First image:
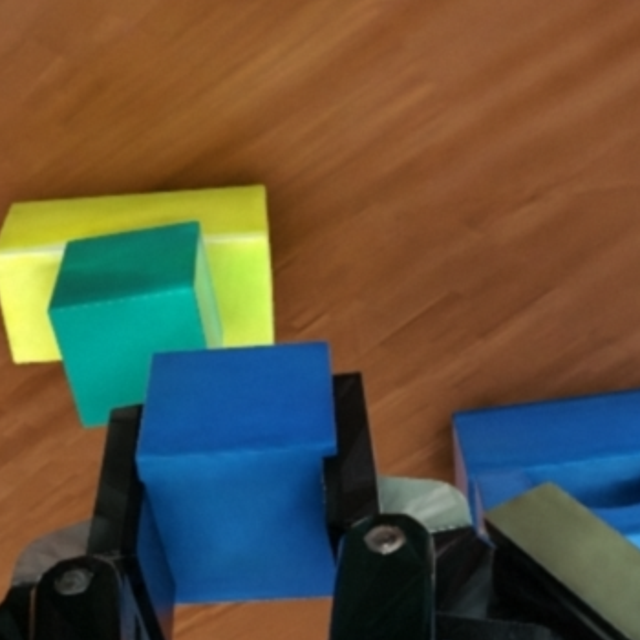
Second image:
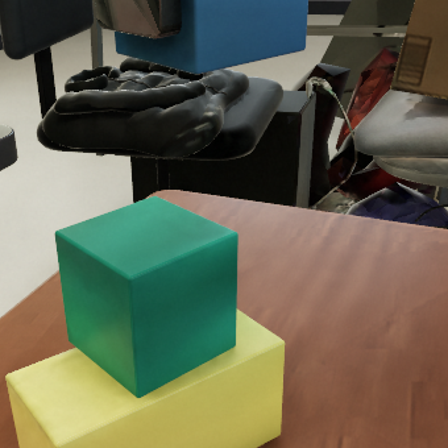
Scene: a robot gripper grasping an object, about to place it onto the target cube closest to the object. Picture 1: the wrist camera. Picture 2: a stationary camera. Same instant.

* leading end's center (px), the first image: (247, 419)
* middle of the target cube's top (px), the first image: (135, 361)
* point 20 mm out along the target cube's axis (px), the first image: (127, 419)
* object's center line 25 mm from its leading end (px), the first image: (245, 514)
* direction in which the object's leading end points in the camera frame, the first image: [0.03, -0.60, 0.80]
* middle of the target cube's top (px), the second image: (144, 231)
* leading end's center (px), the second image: (207, 52)
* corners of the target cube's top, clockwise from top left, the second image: (51, 230), (155, 193), (240, 231), (129, 278)
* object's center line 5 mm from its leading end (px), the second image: (207, 28)
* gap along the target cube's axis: 3.31 cm
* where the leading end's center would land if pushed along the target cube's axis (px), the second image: (208, 194)
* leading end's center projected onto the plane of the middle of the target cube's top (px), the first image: (248, 321)
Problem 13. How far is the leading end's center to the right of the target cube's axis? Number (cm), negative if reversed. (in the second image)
+1.47
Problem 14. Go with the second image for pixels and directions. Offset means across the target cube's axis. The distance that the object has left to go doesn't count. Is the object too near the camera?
No
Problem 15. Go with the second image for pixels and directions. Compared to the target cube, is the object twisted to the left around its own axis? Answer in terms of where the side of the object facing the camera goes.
yes
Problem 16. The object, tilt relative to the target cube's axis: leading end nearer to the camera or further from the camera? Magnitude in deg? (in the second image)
0 degrees
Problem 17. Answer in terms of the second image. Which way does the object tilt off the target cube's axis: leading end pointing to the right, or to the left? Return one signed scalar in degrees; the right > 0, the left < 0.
0
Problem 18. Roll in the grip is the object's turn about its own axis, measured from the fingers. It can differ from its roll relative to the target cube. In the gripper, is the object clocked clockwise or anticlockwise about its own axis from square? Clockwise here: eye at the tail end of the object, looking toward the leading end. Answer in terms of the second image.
clockwise
